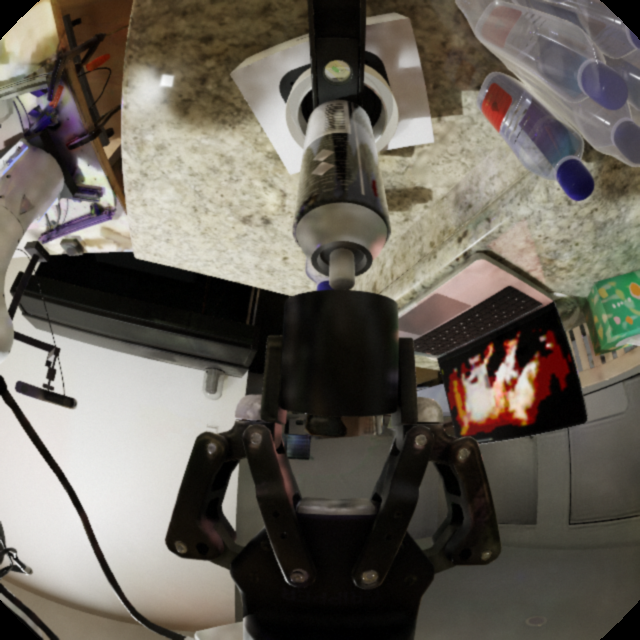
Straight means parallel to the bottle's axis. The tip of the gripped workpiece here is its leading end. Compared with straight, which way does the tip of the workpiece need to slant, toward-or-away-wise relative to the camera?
Away from the camera

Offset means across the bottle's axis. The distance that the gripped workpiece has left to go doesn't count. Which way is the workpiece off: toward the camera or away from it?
Away from the camera, 4 mm.

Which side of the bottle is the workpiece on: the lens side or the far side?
the far side

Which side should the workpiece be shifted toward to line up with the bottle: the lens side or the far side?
the lens side
